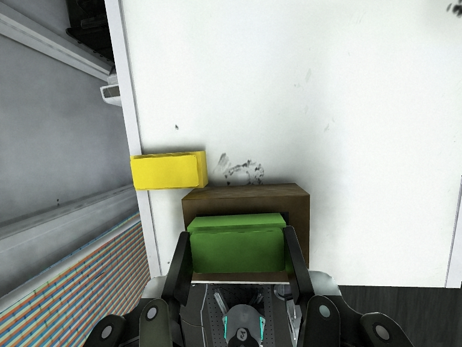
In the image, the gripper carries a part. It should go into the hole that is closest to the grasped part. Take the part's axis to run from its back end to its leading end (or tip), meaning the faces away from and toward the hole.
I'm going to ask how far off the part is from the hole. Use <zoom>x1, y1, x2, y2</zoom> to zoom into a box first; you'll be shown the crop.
<zoom>130, 130, 310, 310</zoom>
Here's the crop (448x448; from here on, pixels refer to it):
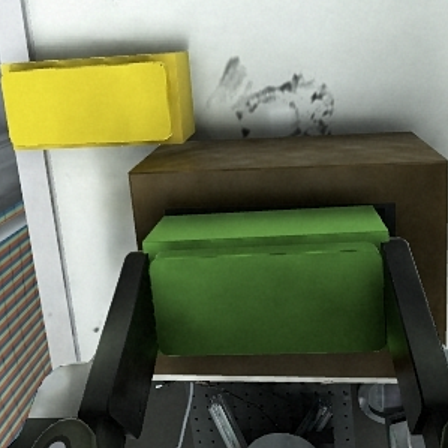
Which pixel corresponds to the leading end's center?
(269, 260)
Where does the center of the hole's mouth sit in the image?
(279, 259)
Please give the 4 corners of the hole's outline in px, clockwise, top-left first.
(174, 213), (385, 207), (386, 305), (184, 306)
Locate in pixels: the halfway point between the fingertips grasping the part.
(266, 246)
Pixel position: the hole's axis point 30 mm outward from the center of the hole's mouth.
(277, 326)
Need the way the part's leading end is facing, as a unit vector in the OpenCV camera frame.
[0.08, -0.09, 0.99]
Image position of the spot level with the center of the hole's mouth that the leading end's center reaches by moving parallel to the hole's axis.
(270, 256)
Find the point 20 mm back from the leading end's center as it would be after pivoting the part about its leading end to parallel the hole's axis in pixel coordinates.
(266, 302)
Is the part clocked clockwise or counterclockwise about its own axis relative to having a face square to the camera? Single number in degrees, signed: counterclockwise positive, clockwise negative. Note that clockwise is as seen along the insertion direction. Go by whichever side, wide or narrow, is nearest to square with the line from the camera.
9
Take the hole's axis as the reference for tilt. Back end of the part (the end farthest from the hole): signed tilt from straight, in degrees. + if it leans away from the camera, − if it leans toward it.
-5°
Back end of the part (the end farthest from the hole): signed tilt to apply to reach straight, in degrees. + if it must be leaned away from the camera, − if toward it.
5°
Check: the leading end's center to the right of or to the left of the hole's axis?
Left
